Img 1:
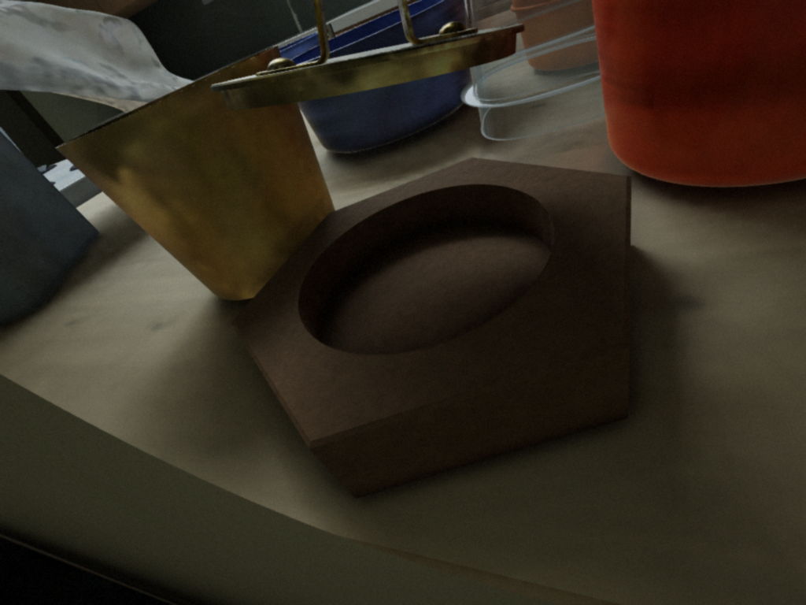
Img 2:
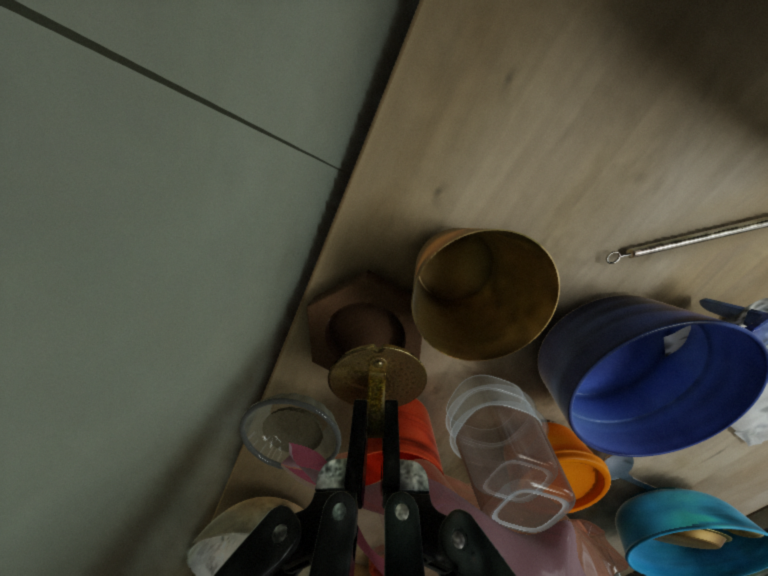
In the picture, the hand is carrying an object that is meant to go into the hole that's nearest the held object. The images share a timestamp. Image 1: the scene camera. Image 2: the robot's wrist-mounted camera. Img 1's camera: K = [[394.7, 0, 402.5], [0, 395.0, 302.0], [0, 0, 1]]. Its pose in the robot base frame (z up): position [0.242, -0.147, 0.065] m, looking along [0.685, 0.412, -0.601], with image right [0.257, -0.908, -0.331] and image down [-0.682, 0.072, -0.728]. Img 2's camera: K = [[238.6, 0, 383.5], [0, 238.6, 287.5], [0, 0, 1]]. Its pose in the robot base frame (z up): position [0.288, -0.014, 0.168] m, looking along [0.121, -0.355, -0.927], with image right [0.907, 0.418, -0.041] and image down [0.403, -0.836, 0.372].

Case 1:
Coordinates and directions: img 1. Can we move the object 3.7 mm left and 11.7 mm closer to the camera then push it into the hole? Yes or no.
No. Tilt the object's tail end 10.7° left and 4.9° closer to the camera, pivoting on its leading end. Then make that move, and push it straight in.

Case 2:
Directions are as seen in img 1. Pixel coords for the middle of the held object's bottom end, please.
(372, 77)

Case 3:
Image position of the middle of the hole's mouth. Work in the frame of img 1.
(418, 252)

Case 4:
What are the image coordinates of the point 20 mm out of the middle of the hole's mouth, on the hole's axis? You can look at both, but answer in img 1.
(386, 170)

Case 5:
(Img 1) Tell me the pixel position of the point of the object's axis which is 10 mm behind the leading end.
(361, 15)

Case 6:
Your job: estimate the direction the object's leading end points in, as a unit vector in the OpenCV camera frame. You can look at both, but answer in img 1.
[0.16, 0.83, 0.54]

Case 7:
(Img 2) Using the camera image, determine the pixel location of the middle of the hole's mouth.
(365, 339)

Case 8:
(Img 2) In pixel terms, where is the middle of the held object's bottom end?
(378, 376)

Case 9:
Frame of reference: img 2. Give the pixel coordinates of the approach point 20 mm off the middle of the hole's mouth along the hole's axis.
(361, 356)

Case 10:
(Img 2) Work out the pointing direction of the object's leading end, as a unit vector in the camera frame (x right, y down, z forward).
[-0.04, -0.54, 0.84]

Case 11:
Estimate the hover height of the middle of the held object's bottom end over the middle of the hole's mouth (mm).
34.3 mm

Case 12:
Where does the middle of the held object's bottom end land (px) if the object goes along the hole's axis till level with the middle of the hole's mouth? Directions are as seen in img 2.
(380, 343)

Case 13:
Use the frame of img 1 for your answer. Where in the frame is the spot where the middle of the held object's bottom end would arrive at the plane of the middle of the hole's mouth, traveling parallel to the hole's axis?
(424, 223)

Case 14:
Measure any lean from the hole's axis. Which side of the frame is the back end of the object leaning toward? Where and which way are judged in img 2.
Right

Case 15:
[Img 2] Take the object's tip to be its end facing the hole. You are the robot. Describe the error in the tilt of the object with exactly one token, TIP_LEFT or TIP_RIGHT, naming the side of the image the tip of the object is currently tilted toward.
TIP_LEFT
